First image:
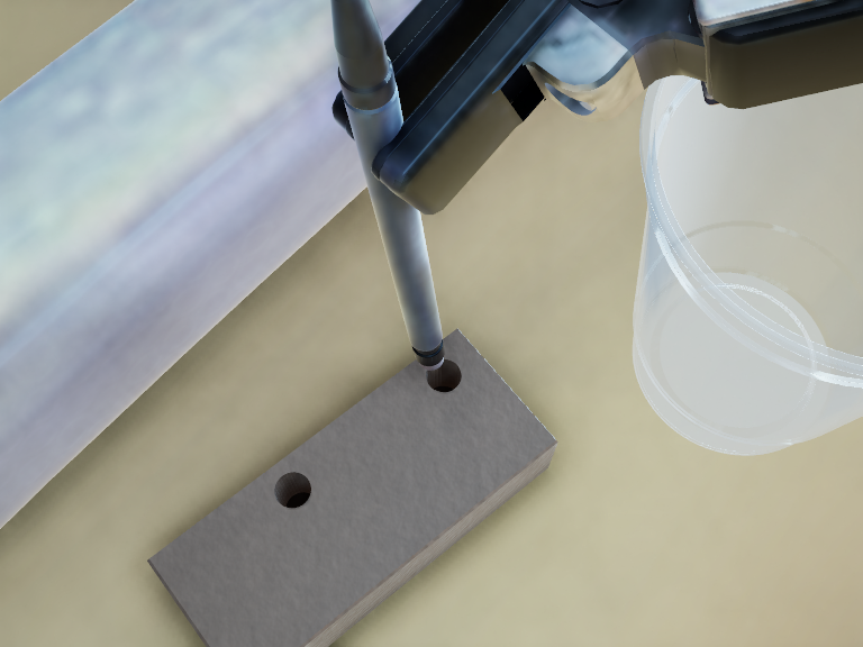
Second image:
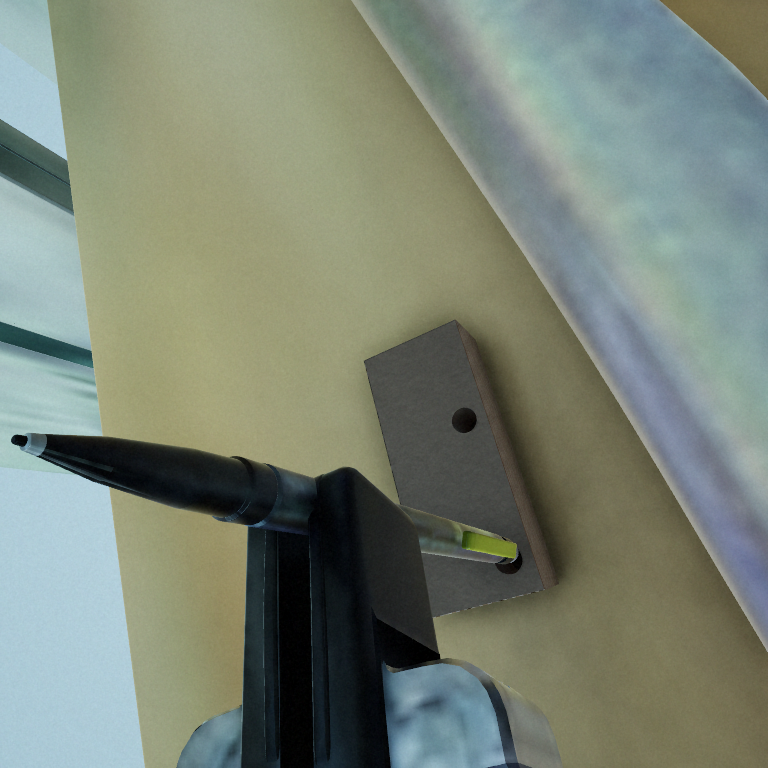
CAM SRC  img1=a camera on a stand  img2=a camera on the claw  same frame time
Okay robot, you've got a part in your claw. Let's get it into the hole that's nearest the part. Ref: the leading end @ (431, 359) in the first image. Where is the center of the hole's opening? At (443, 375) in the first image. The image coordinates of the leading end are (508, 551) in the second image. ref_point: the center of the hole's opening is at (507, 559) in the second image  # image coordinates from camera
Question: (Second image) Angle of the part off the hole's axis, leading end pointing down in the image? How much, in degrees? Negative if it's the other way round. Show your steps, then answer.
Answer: Leading end at (508, 551)
50 mm back along its center line: (449, 538)
If it were straight, that would be at (452, 557)
The difference has a component of 18.7 px up in the image
At about 4.63 px/mm, that's 18.7 / 4.63 = 4.0 mm
Its tail end leans asin(4.0 / 50) = 5° that way, so its leading end points down in the image
So: 5

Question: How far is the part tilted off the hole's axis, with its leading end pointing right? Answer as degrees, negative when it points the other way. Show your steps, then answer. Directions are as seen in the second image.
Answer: Leading end at (508, 551)
50 mm back along its center line: (449, 538)
If it were straight, that would be at (452, 557)
The difference has a component of 2.0 px left
At about 4.21 px/mm, that's 2.0 / 4.21 = 0.5 mm
Its tail end leans asin(0.5 / 50) = 1° that way, so its leading end points right
So: 1

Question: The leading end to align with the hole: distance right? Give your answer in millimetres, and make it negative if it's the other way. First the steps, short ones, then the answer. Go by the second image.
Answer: Leading end at (508, 551), hole at (507, 559)
Gap along the axis ≈ 8.5 mm
Pushed straight in, it lands at (515, 551)
Its miss has a component of 7.7 px right
Scale that way ≈ 3.16 px/mm
Offset = 7.7 / 3.16 = 2.4 mm
So: -2.4

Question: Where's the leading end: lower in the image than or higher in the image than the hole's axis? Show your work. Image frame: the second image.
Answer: Leading end at (508, 551), hole at (507, 559)
Gap along the axis ≈ 8.5 mm
Pushed straight in, it lands at (515, 551)
Its miss has a component of 8.0 px up in the image
Scale that way ≈ 3.33 px/mm
Offset = 8.0 / 3.33 = 2.4 mm
So: higher
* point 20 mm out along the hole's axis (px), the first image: (444, 346)
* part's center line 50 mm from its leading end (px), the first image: (413, 280)
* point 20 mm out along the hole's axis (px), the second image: (490, 561)
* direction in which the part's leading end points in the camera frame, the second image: [0.45, 0.31, 0.84]
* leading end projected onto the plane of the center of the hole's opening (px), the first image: (431, 370)

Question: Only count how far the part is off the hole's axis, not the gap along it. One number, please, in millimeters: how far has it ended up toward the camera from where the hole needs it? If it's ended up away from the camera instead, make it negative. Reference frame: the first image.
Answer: -1.3 mm

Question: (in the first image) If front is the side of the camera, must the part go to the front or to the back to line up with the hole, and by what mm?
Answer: To the front, 1.3 mm.
